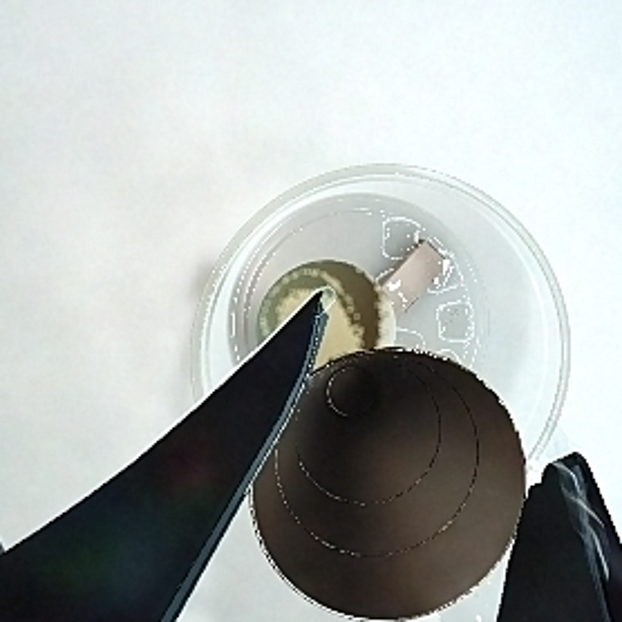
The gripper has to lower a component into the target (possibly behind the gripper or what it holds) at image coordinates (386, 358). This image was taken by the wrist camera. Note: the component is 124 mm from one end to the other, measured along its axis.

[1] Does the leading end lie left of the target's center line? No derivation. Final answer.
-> yes
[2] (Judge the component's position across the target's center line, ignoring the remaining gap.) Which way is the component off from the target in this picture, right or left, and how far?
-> Left, 24.5 mm
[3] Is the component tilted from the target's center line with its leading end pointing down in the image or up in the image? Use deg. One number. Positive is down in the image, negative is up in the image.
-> 0
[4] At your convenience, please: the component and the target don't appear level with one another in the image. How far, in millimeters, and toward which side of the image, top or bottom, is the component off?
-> Toward the top, 13.3 mm
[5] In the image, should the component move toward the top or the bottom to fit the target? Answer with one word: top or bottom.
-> bottom
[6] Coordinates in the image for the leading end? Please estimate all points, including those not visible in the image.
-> [326, 329]
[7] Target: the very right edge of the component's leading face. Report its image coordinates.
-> [395, 328]
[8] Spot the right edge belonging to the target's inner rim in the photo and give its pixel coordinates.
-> [563, 354]
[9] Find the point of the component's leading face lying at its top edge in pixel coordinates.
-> [326, 260]
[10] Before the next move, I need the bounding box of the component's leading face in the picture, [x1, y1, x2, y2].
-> [255, 260, 395, 399]
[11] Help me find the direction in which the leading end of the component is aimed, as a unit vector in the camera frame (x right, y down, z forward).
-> [-0.08, -0.05, 1.00]
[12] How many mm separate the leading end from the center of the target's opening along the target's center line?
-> Unclear at this size: probably 6 to 30 mm. A closer look would settle it.
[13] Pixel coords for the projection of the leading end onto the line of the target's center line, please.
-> [390, 363]
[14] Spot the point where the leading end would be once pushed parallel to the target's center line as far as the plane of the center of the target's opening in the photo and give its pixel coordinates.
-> [324, 325]
